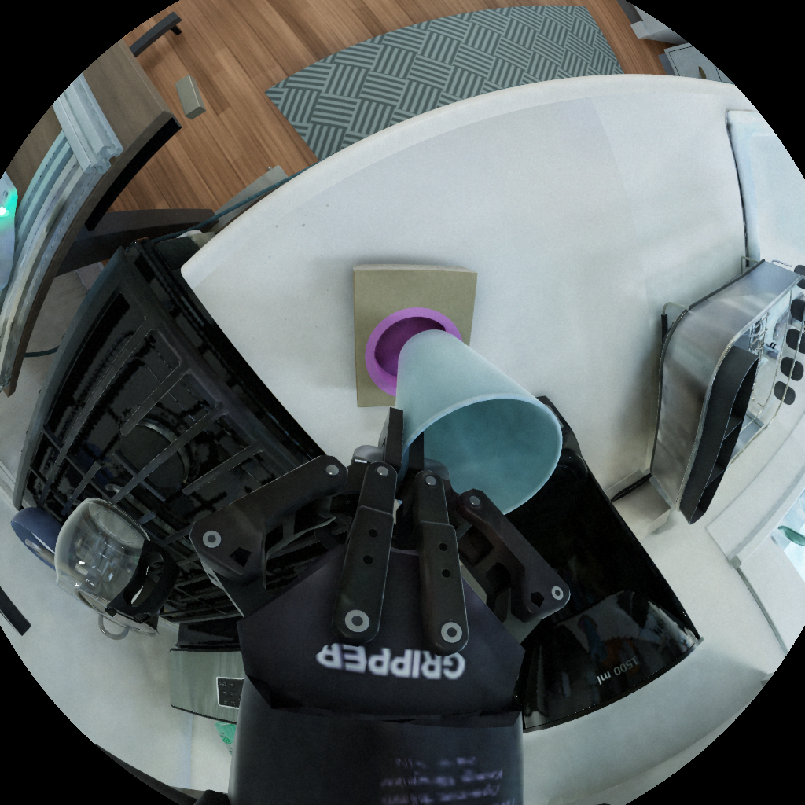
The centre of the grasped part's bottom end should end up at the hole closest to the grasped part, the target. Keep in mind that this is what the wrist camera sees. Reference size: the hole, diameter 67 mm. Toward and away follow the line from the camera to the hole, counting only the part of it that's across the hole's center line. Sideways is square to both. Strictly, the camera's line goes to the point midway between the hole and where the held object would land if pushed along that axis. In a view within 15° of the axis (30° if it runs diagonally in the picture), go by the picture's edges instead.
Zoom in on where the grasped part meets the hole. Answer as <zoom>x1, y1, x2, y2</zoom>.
<zoom>300, 210, 590, 500</zoom>
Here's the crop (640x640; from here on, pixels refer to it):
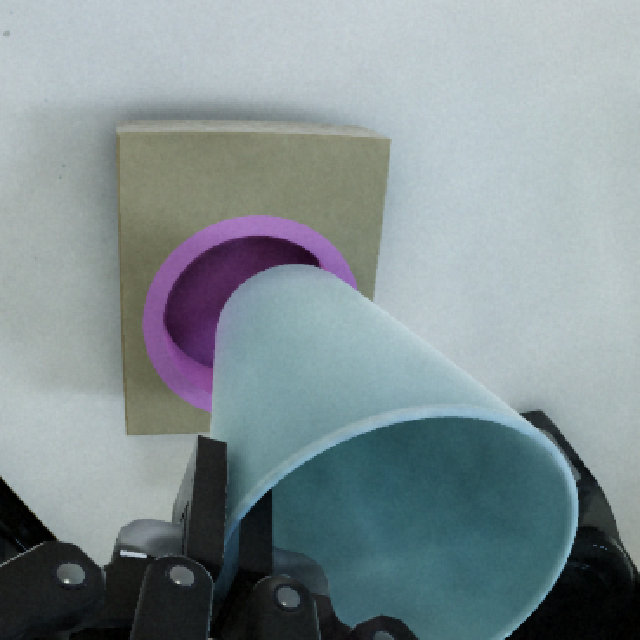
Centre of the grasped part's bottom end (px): (289,332)
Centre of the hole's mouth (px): (253,322)
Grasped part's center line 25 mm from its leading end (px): (304,363)
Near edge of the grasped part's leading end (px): (260,270)
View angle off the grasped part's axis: 28°
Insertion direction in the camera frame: [-0.13, -0.52, 0.84]
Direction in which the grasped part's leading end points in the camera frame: [-0.12, -0.53, 0.84]
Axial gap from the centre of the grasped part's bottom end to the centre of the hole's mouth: 2.2 mm
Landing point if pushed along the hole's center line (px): (288,330)
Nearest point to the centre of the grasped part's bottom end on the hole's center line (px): (254,324)
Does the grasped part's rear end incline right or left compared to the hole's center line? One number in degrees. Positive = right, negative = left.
-1
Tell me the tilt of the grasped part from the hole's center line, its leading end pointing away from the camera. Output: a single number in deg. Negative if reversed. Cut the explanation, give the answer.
0
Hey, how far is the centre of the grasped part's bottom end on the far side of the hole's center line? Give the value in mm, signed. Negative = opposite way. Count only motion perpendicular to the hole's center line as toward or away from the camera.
+8.9
